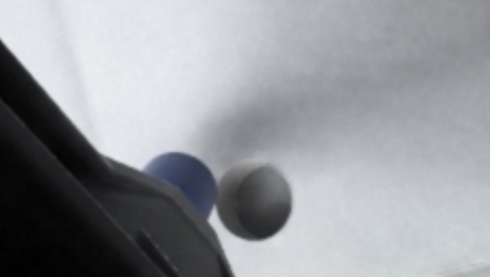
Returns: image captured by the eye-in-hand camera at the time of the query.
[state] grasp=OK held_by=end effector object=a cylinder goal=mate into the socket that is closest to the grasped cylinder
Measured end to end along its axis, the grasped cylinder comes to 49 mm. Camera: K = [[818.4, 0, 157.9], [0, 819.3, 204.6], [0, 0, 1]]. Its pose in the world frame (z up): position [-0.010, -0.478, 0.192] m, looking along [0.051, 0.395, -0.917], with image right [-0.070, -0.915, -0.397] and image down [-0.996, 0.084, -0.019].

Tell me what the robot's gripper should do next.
Swing the cylinder's rear end 18° toward the top of the picture and 13° to the far side, pivoting on its leading end. Shift the cylinder 0.7 mm toward the bottom of the picture and 11.2 mm to the near side. Then push it straight in.
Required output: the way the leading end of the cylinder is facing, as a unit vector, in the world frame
[0.33, 0.16, -0.93]
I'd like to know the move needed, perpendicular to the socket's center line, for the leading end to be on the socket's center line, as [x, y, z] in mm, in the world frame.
[-2.7, -10.9, 0.0]
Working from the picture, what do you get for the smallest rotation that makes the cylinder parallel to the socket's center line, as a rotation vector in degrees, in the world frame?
[-9, 20, 0]
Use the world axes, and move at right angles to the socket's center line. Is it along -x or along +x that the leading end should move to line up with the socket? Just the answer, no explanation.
-x
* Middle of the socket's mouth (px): [252, 200]
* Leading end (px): [177, 189]
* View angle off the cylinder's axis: 20°
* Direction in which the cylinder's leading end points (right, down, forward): [0.20, -0.30, 0.93]
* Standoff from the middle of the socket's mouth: 14.6 mm
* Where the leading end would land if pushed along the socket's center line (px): [202, 192]
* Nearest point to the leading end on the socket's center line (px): [230, 198]
